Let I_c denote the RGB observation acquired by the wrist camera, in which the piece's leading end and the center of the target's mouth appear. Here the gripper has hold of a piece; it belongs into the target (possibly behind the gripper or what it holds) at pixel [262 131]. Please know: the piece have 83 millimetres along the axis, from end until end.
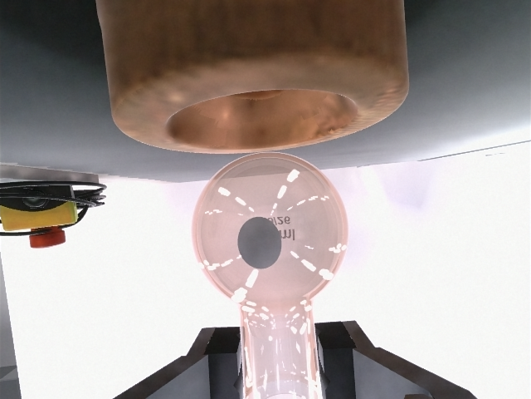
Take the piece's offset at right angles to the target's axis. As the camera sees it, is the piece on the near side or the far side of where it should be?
the far side

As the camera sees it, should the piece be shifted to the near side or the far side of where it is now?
the near side

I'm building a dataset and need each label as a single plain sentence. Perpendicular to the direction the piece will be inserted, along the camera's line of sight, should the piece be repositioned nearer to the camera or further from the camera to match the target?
It should be repositioned nearer to the camera.

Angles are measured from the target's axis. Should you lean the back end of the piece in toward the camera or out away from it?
away

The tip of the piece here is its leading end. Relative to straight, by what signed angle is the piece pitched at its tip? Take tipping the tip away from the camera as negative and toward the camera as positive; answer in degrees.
-10°

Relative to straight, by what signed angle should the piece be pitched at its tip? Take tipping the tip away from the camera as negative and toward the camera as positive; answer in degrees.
+10°
